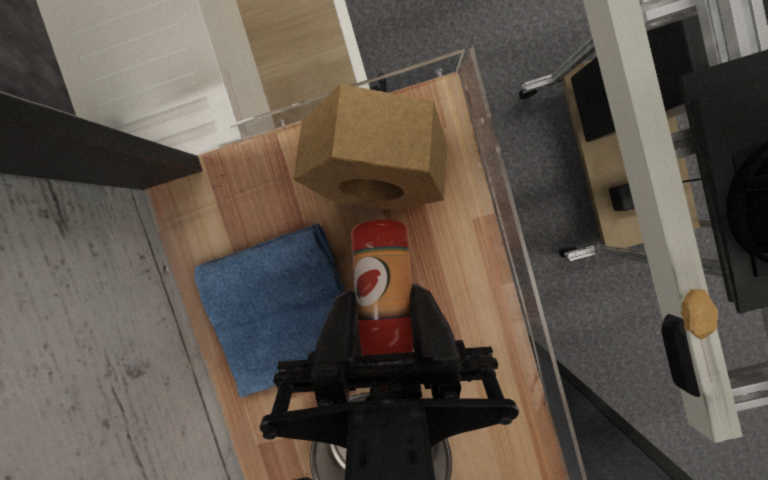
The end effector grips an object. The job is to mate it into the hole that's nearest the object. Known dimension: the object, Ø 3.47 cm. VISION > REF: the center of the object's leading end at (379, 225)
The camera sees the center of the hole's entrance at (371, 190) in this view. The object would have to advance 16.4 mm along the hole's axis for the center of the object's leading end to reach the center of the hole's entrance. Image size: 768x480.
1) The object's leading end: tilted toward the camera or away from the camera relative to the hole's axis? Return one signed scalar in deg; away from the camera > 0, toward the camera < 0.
3

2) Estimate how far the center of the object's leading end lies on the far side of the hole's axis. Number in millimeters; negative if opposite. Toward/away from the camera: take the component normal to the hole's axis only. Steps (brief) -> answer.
Leading end at (379, 225), hole at (371, 190)
Gap along the axis ≈ 16.4 mm
Pushed straight in, it lands at (381, 199)
Its miss has a component of 7.2 px away from the camera
Scale that way ≈ 0.5 px/mm
Offset = 7.2 / 0.5 = 14.4 mm
So: 14.4

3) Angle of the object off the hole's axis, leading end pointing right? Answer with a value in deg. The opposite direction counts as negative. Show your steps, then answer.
Leading end at (379, 225)
50 mm back along its center line: (385, 310)
If it were straight, that would be at (371, 309)
The difference has a component of 13.6 px right
At about 1.74 px/mm, that's 13.6 / 1.74 = 7.8 mm
Its tail end leans asin(7.8 / 50) = 9° that way, so its leading end points left
So: -9
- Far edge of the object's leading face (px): (378, 230)
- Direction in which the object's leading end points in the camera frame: [-0.07, -0.98, 0.18]
